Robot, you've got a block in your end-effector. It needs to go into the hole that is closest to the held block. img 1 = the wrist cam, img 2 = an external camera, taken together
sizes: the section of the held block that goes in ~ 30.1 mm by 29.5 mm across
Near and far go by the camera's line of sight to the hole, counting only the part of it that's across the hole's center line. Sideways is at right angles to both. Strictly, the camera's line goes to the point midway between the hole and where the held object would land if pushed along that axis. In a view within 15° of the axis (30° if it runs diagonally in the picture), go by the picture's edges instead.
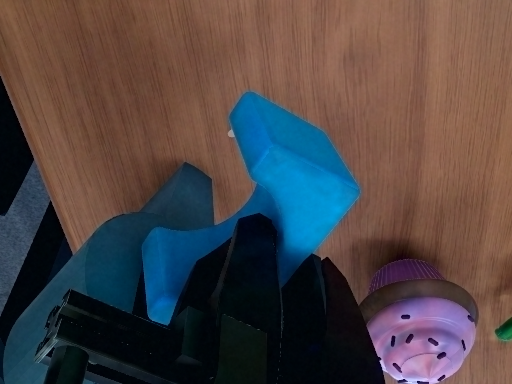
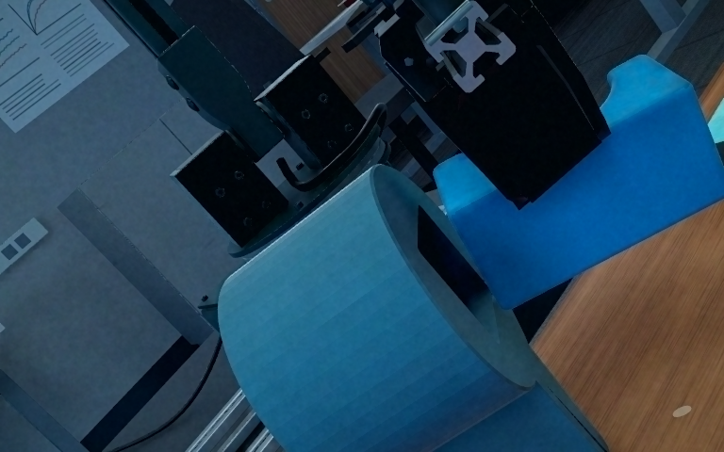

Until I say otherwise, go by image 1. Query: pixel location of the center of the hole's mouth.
[182, 299]

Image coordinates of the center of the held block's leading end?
[186, 297]

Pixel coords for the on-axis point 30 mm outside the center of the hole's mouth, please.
[245, 243]

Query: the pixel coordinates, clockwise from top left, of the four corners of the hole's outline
[147, 240], [225, 283], [220, 363], [130, 318]

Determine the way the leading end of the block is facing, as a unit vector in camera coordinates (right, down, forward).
[-0.57, 0.74, 0.36]

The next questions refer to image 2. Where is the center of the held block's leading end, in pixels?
[465, 239]

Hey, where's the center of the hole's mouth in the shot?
[457, 271]

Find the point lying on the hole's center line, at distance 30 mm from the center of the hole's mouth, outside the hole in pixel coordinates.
[560, 199]

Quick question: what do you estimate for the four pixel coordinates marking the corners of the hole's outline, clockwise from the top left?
[418, 203], [490, 289], [500, 346], [417, 249]

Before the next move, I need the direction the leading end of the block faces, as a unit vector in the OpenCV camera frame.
[-0.87, 0.46, 0.17]

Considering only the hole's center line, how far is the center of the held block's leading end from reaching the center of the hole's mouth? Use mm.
6.1 mm

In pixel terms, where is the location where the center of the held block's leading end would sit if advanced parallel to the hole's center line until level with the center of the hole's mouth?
[445, 253]

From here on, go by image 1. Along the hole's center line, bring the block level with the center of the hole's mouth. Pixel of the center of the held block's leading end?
[174, 308]

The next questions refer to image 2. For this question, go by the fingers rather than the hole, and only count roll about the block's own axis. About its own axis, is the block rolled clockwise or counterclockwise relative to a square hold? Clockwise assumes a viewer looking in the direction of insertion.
counterclockwise

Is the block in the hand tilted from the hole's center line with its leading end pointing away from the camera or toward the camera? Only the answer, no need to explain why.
toward

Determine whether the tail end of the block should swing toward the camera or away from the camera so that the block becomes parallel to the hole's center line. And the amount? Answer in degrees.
toward, 7°

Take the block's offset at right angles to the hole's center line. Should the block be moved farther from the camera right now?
No

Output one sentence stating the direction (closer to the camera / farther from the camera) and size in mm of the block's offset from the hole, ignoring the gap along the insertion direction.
The block is 0.7 mm farther from the camera.

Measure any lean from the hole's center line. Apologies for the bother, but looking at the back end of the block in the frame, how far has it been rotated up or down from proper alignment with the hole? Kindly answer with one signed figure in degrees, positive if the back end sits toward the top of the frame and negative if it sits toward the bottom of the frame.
-8°

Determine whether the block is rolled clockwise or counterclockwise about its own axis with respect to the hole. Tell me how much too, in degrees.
counterclockwise, 8°
